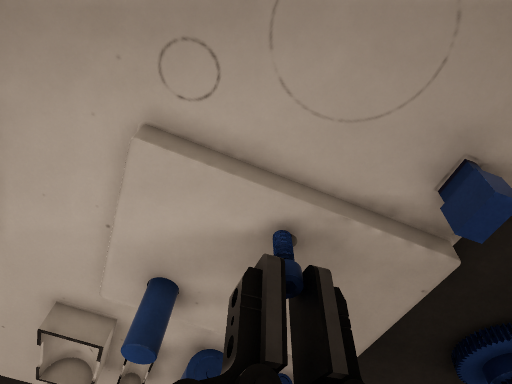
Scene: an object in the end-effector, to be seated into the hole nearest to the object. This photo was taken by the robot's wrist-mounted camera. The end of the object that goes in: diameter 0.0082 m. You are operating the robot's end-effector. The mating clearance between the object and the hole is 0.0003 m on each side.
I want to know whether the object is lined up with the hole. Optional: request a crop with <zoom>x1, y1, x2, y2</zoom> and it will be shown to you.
<zoom>230, 200, 350, 320</zoom>
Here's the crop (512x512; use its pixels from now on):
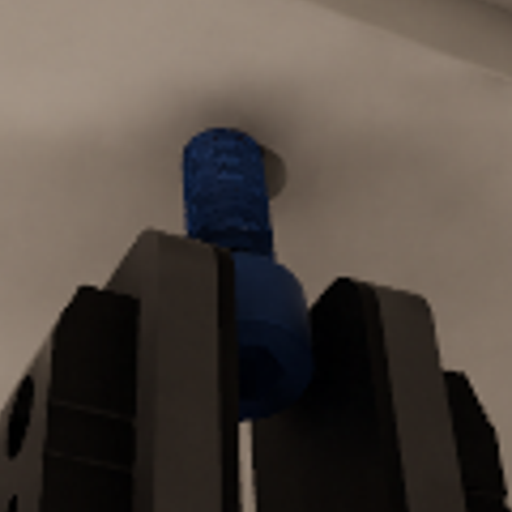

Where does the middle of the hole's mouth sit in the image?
[244, 175]

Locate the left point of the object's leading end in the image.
[180, 156]

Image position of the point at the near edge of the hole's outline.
[244, 143]

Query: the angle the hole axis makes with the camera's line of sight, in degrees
43°

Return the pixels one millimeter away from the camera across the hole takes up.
7.1

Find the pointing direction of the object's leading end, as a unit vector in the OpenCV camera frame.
[0.00, -0.53, 0.85]

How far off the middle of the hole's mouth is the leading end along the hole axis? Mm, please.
3.1 mm

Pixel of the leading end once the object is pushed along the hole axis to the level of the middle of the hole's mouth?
[222, 135]

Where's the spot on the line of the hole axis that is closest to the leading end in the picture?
[243, 196]

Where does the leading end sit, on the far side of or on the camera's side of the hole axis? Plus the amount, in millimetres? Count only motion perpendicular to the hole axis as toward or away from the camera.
camera's side, 5.6 mm

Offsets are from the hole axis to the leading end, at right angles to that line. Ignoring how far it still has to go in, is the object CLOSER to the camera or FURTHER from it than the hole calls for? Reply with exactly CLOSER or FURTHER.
CLOSER

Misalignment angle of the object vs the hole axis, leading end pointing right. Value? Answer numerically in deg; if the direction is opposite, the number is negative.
-5

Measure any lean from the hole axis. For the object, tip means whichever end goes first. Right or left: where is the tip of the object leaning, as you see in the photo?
left

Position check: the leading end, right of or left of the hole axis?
left

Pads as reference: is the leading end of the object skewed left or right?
right
